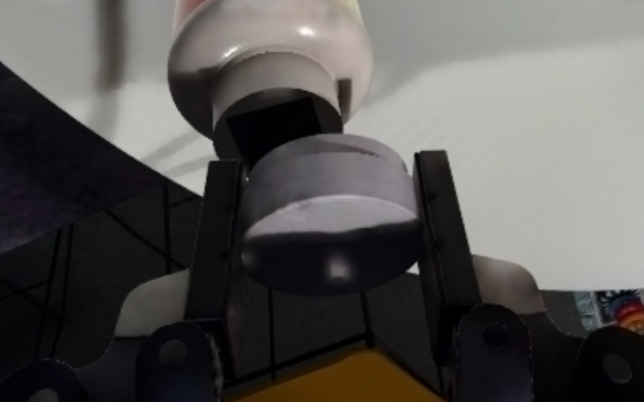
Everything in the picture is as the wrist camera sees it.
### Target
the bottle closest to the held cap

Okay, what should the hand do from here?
Tilt the held cap's rear end 4° right and 6° to the near side, pivoting on its leading end. Move the held cap 1.0 cm left. Then slide it straight on.
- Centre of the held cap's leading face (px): (328,184)
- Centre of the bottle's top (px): (279,137)
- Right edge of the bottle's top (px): (344,127)
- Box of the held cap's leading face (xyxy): [247, 133, 408, 228]
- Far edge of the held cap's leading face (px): (332,227)
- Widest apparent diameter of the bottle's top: 131 px
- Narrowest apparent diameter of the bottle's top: 93 px
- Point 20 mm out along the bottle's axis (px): (285,201)
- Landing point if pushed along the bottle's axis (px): (319,131)
